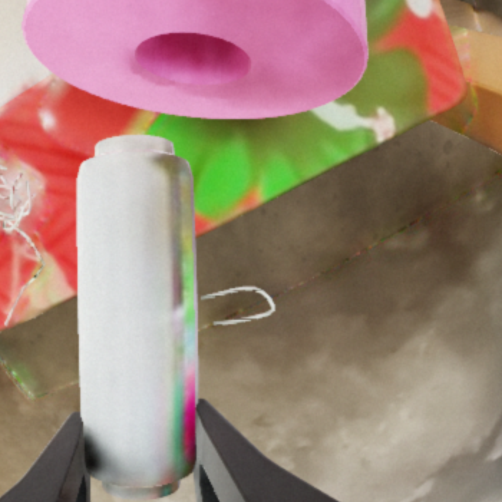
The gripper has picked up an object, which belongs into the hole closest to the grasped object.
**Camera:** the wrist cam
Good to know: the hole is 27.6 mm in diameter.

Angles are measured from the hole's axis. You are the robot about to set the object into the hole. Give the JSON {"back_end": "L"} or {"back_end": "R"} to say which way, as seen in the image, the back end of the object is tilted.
{"back_end": "R"}
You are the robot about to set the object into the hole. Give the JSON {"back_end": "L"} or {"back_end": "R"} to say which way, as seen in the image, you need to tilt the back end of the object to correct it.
{"back_end": "L"}
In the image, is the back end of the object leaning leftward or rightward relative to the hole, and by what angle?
Rightward, 8°
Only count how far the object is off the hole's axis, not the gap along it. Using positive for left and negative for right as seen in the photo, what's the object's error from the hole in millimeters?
+11.1 mm
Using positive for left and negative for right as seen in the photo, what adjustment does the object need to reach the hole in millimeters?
-11.1 mm
